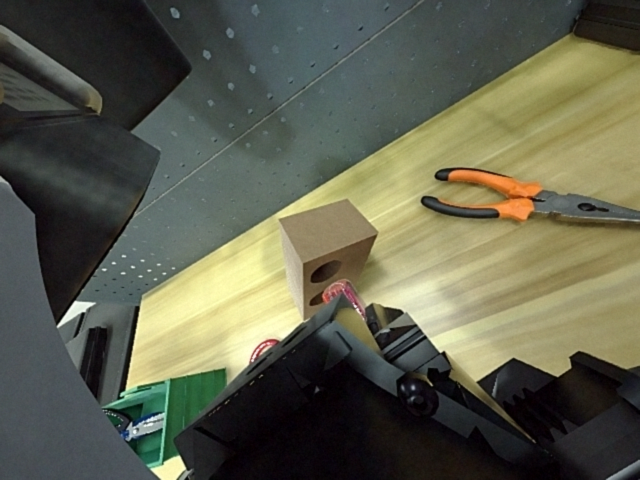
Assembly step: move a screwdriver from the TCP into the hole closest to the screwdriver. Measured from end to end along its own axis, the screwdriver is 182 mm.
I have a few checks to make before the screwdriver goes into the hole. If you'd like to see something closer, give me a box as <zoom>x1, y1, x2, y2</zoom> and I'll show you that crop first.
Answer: <zoom>270, 240, 370, 340</zoom>
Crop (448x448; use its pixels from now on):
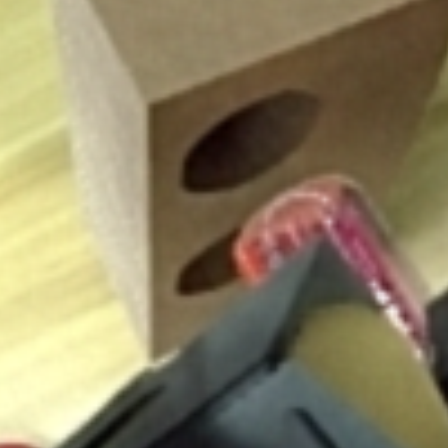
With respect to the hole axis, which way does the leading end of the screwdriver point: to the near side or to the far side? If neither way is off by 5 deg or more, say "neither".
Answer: neither
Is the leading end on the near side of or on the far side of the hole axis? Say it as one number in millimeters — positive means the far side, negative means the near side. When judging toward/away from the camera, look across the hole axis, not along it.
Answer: -1.7
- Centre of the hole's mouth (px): (252, 143)
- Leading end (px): (290, 211)
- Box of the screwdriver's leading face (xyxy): [231, 169, 348, 252]
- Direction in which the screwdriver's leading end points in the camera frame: [-0.47, -0.69, 0.56]
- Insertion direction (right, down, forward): [-0.46, -0.69, 0.55]
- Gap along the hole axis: 13.8 mm
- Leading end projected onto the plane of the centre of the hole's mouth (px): (247, 141)
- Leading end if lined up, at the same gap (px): (295, 213)
